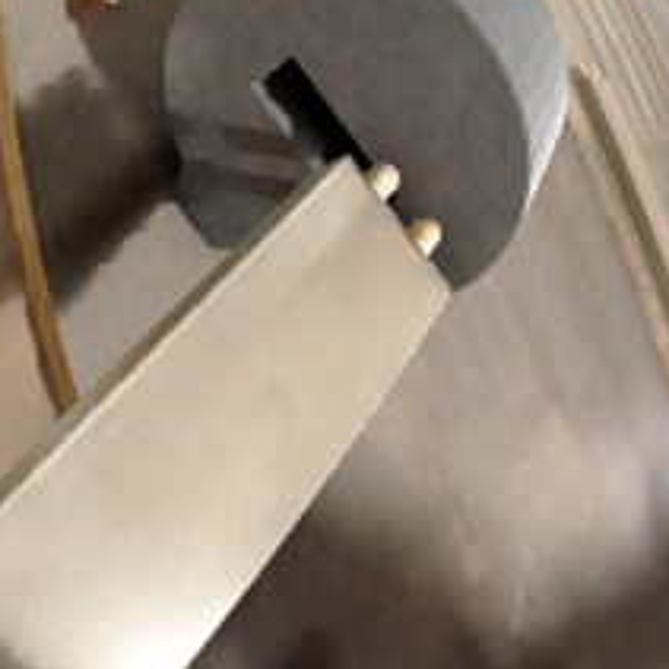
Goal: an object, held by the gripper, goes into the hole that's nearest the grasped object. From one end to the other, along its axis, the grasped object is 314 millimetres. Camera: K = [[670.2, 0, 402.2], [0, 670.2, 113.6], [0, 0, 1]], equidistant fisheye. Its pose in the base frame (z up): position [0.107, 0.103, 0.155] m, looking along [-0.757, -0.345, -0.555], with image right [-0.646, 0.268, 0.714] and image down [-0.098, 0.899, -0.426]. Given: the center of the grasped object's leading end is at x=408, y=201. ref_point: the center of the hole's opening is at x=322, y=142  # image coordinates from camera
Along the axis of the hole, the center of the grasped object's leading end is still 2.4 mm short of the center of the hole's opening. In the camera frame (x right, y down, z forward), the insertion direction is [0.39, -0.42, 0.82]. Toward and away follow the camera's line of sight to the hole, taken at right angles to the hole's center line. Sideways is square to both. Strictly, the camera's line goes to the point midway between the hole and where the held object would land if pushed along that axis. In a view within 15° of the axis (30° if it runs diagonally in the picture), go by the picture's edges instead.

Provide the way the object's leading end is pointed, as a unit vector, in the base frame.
[-0.82, -0.56, 0.12]

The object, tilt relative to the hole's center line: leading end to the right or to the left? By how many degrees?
right, 1 degree

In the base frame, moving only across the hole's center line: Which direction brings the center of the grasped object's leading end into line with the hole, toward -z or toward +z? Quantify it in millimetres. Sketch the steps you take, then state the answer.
Move to the right ≈ -28.9 mm, along [-0.54, 0.80, 0.26]
Move away from the viewer ≈ 6.6 mm, along [-0.15, 0.22, -0.97]
z: -28.9 × 0.26 + 6.6 × -0.97 = -13.9 mm
=> -z, 13.9 mm

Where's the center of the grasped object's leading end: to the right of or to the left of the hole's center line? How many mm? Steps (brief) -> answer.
Leading end at x=408, y=201, hole at x=322, y=142
Gap along the axis ≈ 2.4 mm
Pushed straight in, it lands at x=411, y=196
Its miss has a component of 103.0 px to the right
Scale that way ≈ 3.56 px/mm
Offset = 103.0 / 3.56 = 28.9 mm
=> right, 28.9 mm

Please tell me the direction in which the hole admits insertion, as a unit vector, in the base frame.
[-0.83, -0.56, 0.00]

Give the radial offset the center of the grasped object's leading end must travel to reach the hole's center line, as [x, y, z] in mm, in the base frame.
[14.6, -21.8, -13.9]

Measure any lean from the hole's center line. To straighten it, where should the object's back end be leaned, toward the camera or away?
It should be leaned toward the camera.

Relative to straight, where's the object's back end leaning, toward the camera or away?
It's leaning away from the camera.
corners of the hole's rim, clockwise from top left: x=250, y=86, x=291, y=53, x=399, y=199, x=352, y=221
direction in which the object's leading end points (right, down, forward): [0.47, -0.48, 0.74]
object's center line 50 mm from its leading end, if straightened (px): x=322, y=318
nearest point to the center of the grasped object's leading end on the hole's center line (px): x=318, y=145
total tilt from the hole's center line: 7 degrees
